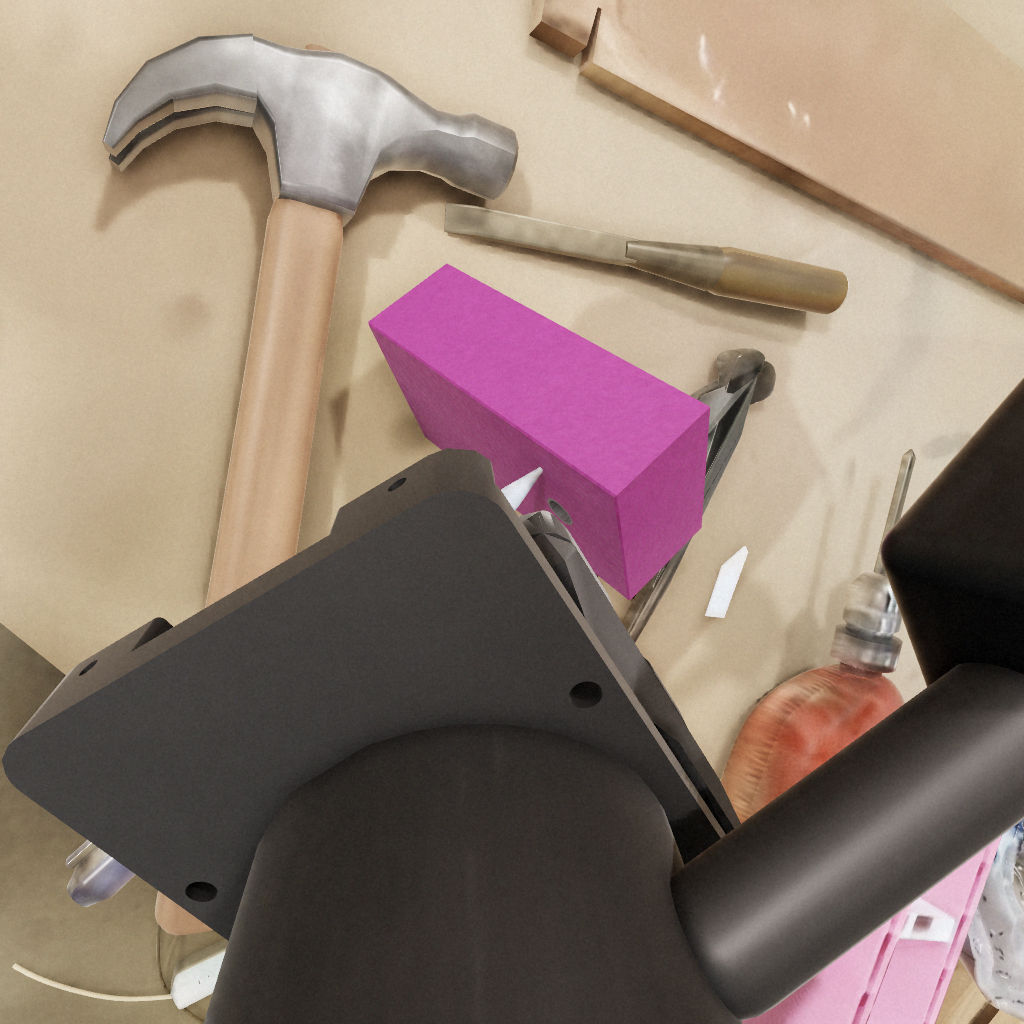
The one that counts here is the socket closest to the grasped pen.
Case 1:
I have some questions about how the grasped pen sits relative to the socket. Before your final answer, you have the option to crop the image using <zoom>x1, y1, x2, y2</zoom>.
<zoom>450, 360, 620, 530</zoom>
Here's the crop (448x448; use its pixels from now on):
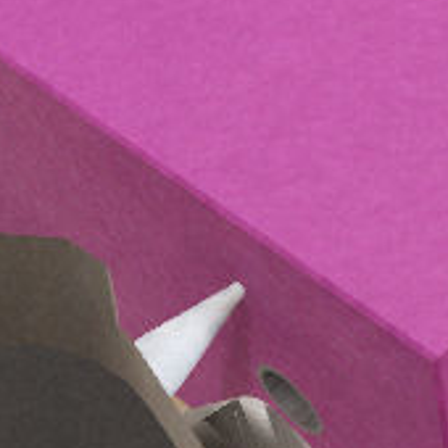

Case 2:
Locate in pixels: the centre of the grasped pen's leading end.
[239, 288]

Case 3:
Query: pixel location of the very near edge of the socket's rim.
[299, 392]

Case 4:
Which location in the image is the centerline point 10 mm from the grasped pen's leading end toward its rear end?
[179, 343]

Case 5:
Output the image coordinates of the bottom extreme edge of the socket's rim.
[315, 428]

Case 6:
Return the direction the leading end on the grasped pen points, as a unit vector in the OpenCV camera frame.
[0.68, -0.64, 0.36]

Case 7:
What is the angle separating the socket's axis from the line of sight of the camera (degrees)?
72.6°

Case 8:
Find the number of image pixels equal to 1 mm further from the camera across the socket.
2.5

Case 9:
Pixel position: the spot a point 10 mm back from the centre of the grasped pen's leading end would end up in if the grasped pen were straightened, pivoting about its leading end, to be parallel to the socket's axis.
[176, 345]

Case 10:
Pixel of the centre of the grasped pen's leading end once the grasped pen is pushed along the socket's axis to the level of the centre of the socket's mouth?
[242, 285]

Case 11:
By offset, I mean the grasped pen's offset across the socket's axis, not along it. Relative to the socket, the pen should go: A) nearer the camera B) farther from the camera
B

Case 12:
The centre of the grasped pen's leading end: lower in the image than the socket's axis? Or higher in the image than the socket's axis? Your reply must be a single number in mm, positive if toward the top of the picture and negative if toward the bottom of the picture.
+14
